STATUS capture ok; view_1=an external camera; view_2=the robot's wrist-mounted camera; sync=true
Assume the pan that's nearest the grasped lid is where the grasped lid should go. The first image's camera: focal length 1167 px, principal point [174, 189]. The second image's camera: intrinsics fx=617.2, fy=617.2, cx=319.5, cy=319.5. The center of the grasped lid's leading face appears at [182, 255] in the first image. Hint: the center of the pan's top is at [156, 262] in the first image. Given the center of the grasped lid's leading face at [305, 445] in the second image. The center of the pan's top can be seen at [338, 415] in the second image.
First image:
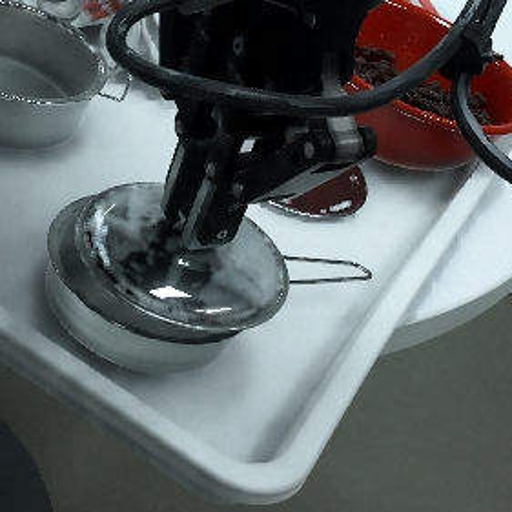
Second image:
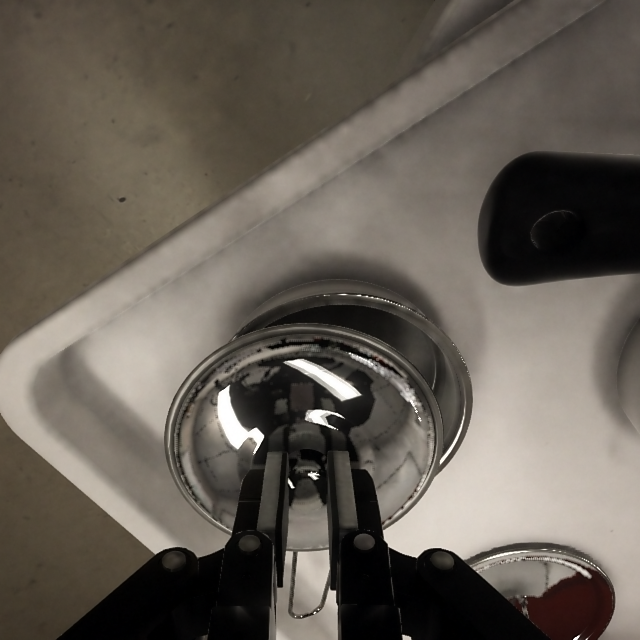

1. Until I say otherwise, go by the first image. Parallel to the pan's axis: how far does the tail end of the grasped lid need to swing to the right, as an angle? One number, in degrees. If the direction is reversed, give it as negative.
2

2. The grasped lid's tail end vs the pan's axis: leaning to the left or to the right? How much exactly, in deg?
Left, 2 degrees

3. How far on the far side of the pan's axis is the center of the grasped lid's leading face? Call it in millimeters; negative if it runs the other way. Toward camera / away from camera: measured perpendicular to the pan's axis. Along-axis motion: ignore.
-8.3

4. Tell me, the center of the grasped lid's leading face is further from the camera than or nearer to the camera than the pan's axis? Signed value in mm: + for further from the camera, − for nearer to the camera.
-8.3

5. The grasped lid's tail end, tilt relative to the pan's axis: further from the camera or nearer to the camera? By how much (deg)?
Nearer, 1 degree
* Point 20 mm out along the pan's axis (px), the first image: [171, 228]
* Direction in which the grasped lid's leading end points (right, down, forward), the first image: [-0.29, 0.78, 0.56]
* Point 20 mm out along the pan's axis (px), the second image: [341, 450]
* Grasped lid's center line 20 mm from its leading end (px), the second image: [306, 485]
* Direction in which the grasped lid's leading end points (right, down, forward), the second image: [-0.04, -0.44, 0.90]
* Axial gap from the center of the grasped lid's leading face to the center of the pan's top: 15.6 mm
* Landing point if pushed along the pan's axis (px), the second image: [304, 418]
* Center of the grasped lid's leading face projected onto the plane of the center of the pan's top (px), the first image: [171, 281]

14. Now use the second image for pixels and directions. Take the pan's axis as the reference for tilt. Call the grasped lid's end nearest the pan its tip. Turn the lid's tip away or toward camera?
toward

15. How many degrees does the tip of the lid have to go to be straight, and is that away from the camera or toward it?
2°, toward the camera

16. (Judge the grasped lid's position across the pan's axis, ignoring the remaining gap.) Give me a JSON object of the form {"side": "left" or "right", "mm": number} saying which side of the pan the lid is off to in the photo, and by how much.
{"side": "left", "mm": 12.3}
